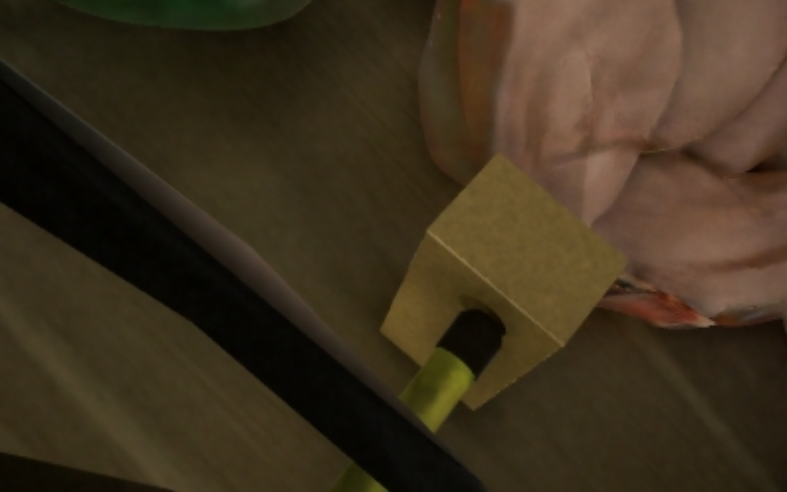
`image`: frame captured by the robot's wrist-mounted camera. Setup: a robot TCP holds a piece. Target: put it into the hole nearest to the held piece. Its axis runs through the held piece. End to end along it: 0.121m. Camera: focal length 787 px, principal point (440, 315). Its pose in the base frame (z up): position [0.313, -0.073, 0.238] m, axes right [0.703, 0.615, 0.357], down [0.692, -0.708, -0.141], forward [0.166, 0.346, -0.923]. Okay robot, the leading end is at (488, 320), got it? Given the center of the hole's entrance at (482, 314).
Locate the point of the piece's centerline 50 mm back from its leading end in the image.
(355, 479)

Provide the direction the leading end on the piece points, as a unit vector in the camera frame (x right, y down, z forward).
[0.63, -0.73, 0.26]

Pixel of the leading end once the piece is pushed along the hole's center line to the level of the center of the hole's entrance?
(496, 311)

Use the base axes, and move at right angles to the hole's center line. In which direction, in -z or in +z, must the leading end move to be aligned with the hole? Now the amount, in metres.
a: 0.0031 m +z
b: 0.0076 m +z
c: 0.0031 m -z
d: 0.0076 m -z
d

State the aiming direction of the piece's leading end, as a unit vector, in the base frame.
[-0.02, 1.00, 0.09]

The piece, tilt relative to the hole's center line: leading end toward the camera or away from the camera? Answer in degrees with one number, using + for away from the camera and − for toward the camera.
-5.5

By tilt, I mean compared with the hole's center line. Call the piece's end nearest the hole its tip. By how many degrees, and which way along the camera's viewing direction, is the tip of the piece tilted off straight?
5.5° toward the camera

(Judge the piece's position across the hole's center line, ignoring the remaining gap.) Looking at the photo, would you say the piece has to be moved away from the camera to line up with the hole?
Yes

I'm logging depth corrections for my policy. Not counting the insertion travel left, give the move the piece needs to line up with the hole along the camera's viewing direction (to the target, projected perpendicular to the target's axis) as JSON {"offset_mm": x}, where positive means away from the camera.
{"offset_mm": 7.4}

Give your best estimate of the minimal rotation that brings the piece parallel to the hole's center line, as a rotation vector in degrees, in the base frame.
[-5, 0, -1]

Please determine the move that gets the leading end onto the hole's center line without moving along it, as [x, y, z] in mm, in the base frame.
[-0.3, 0.0, -7.6]
